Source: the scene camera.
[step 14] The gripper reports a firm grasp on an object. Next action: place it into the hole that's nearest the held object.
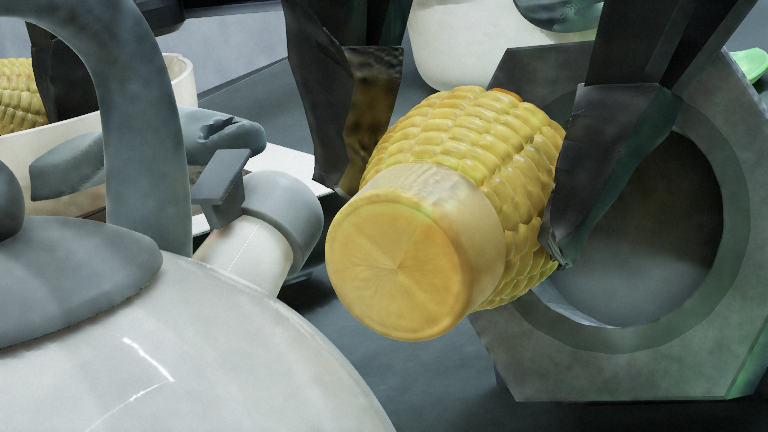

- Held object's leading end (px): (487,184)
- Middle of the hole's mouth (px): (612,217)
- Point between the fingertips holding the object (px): (450,236)
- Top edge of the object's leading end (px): (467,82)
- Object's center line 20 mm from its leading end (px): (443,225)
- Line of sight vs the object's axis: 30°
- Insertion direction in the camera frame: [0.35, 0.08, 0.93]
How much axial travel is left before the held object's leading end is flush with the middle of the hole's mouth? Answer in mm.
Hard to tell when looking along the axis: about 17 to 48 mm. A side view would help.
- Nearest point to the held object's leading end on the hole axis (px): (584,206)
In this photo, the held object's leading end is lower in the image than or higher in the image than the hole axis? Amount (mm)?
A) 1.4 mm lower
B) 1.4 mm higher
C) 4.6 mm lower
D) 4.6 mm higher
D
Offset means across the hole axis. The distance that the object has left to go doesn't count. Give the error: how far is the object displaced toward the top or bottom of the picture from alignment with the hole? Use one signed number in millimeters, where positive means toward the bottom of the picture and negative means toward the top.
-4.6 mm
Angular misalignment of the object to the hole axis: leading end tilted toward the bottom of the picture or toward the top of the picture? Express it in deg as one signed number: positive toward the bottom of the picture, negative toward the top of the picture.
-26
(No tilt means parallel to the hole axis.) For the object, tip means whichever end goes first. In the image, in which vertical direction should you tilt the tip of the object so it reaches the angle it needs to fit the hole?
Down
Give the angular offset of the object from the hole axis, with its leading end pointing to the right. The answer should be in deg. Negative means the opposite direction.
+7
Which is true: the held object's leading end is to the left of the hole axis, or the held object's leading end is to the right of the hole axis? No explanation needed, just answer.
Left
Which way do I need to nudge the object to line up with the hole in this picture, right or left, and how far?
Right, 17.8 mm
